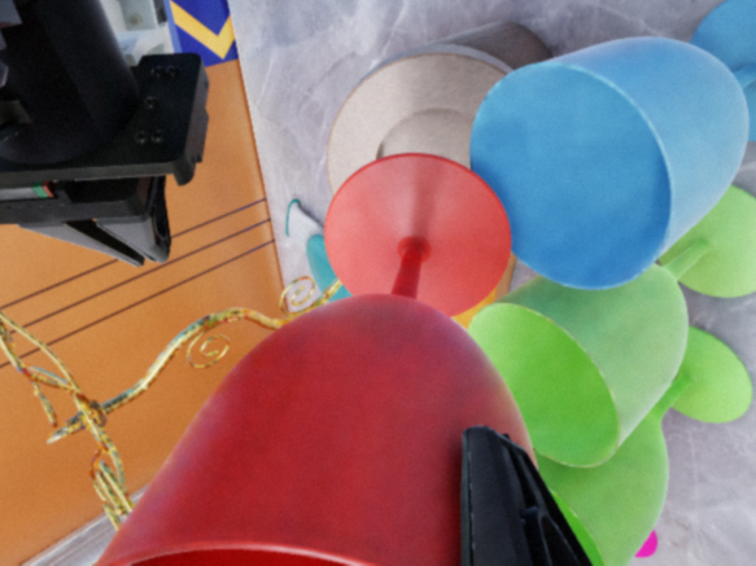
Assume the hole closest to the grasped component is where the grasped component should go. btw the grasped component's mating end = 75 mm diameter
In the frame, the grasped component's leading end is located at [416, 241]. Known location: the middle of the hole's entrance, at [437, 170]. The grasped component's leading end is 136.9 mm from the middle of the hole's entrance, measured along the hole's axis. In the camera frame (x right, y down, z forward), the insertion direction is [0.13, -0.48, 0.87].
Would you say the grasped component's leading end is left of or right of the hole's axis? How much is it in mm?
4.7 mm left
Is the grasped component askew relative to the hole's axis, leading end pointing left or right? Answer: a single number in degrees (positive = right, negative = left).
1
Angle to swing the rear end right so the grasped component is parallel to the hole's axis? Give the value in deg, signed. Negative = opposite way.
1
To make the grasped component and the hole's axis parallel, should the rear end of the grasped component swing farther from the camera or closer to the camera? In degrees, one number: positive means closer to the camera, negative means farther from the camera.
-1
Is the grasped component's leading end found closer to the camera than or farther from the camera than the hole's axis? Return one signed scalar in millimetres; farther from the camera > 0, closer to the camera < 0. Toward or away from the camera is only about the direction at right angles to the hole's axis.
-21.0
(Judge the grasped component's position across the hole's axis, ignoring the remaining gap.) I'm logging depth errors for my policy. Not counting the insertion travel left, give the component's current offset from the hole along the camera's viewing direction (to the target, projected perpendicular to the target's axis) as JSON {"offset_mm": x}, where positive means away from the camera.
{"offset_mm": -21.0}
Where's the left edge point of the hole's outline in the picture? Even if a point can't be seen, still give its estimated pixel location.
[375, 161]
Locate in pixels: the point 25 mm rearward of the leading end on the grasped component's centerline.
[409, 272]
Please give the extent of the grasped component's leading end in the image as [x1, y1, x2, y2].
[325, 152, 510, 319]
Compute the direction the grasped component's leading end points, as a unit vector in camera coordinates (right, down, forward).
[0.14, -0.47, 0.87]
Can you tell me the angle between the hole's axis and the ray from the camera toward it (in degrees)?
21
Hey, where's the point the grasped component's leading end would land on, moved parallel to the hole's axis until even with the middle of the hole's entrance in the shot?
[435, 137]
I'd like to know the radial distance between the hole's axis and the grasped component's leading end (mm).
21.5
